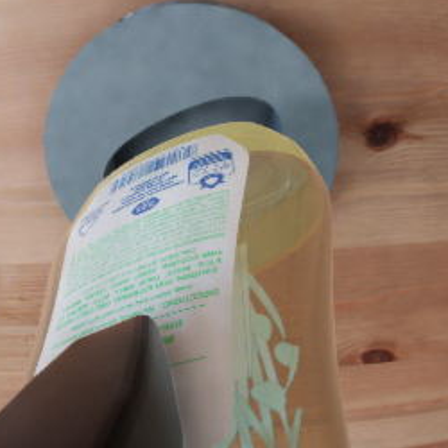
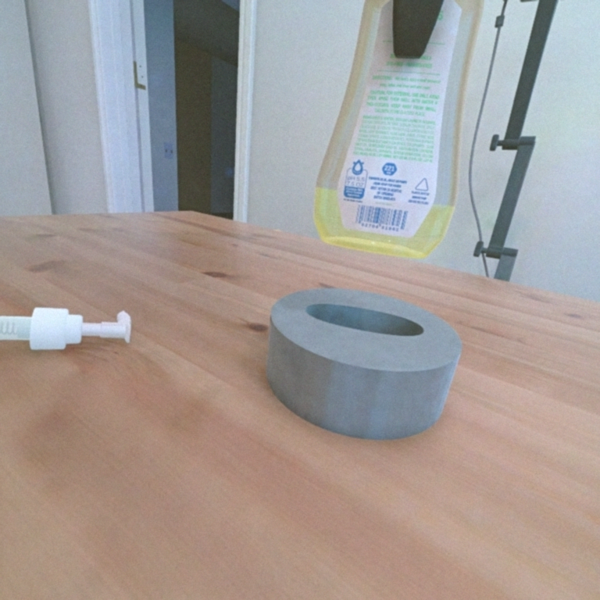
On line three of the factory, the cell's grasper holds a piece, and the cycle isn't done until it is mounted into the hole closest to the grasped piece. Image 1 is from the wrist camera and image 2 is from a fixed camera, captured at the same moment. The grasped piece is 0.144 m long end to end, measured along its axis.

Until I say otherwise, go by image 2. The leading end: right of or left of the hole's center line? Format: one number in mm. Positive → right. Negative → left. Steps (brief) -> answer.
Leading end at (372, 247), hole at (362, 318)
Gap along the axis ≈ 48.6 mm
Pushed straight in, it lands at (358, 321)
Its miss has a component of 3.5 px left
Scale that way ≈ 1.56 px/mm
Offset = 3.5 / 1.56 = 2.2 mm
Final answer: -2.2
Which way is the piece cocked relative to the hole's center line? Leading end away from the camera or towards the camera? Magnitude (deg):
0°
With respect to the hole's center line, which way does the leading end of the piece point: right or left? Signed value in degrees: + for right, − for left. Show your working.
Leading end at (372, 247)
50 mm back along its center line: (391, 155)
If it were straight, that would be at (389, 155)
The difference has a component of 1.4 px right
At about 1.9 px/mm, that's 1.4 / 1.9 = 0.7 mm
Its rear end leans asin(0.7 / 50) = 1° that way, so its leading end points left
Final answer: -1
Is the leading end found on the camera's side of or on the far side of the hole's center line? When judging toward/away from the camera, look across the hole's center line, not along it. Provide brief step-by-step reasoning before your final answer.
Image 2: leading end at (372, 247), hole at (362, 318)
Image 1: leading end at (187, 192), hole at (191, 156)
Let g be the gap along the axis, d the offset away from image 2's camera, and s the offset to the right in image 2
s ≈ -2.2 mm
In image 2 it looks 42.6 mm out along the axis: 0.93 g + 0.38 d = 42.6
In image 1 it looks 11.0 mm out along the axis: 0.35 g + 0.84 d + 0.41 s = 11.0
Solving: g = 48.2 mm, d = -5.9 mm
Final answer: camera's side
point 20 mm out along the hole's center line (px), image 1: (190, 176)
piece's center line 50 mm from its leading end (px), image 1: (181, 288)
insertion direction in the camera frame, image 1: [0.03, -0.49, 0.87]
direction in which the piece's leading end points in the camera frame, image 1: [0.04, -0.50, 0.86]
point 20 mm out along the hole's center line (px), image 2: (368, 290)
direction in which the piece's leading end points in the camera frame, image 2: [-0.12, 0.93, 0.35]
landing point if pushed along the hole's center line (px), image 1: (189, 141)
